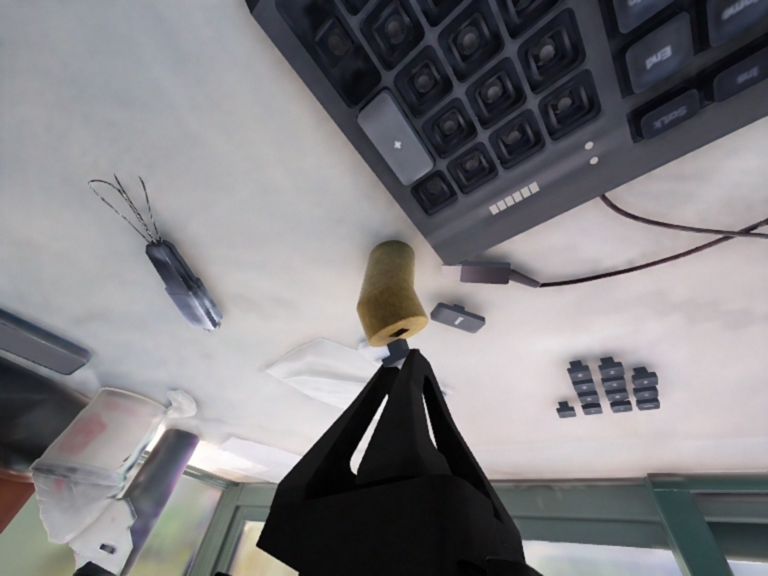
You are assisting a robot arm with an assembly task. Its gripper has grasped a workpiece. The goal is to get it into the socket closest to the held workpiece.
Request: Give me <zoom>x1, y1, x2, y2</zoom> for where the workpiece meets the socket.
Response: <zoom>350, 300, 450, 400</zoom>
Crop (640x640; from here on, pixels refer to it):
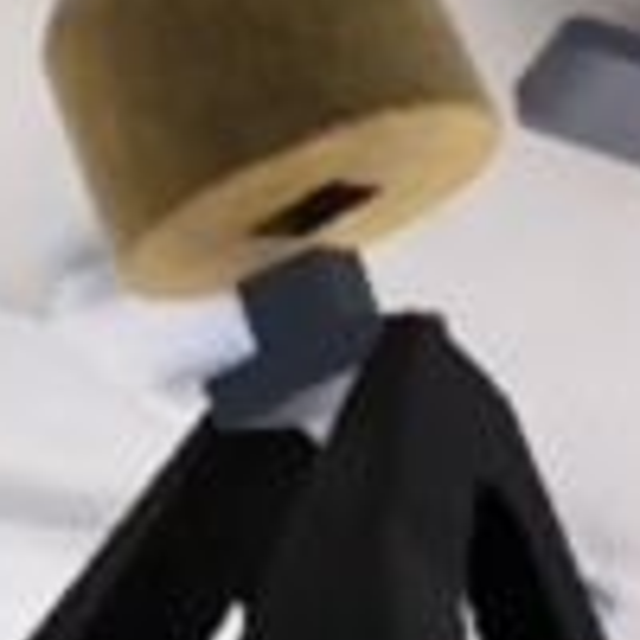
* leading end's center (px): (296,265)
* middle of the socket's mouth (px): (314,211)
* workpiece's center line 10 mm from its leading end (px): (335,378)
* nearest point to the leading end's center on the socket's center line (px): (326,238)
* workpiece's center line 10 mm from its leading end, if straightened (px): (340,375)
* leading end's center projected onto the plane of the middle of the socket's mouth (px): (285,238)

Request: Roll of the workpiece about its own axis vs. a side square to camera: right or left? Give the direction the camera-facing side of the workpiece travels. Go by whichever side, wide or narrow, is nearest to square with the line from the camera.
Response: left

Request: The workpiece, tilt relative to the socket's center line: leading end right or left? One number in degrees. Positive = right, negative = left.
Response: 3

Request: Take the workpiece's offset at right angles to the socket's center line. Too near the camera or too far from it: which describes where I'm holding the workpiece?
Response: Too far from it.

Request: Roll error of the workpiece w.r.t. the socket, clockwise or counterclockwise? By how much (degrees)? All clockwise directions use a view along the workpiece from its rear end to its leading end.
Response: Can't tell exactly from this view: somewhere between 4° clockwise and 26° counterclockwise. I'd look again from closer, or from another side.

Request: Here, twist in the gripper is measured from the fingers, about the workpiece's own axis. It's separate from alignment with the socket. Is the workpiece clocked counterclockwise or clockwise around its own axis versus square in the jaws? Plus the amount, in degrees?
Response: Hard to tell from this view: somewhere between 22° clockwise and 8° counterclockwise. A closer look or another angle would help.
